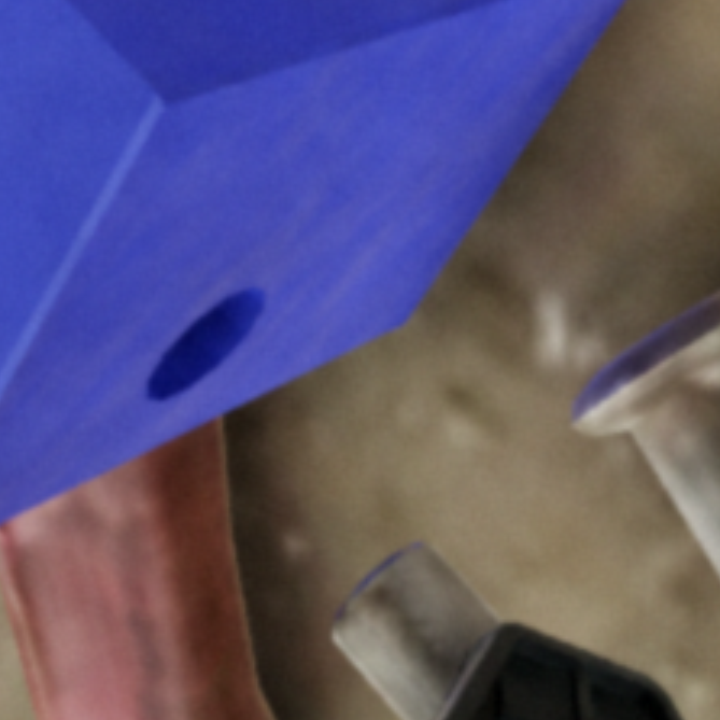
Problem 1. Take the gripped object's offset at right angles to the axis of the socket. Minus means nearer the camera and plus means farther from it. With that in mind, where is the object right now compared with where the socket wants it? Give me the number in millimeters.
+2.5 mm
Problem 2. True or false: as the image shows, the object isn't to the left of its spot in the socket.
False
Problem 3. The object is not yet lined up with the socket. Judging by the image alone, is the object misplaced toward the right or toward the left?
Toward the left
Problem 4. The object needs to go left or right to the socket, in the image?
Right
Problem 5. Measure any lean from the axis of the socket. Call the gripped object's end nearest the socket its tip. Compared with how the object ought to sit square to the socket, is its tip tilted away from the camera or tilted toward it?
Away from the camera
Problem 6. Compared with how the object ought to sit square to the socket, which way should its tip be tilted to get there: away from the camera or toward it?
Toward it
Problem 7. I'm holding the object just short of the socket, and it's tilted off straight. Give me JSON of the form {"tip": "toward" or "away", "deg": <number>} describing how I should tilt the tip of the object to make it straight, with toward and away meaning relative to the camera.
{"tip": "toward", "deg": 4}
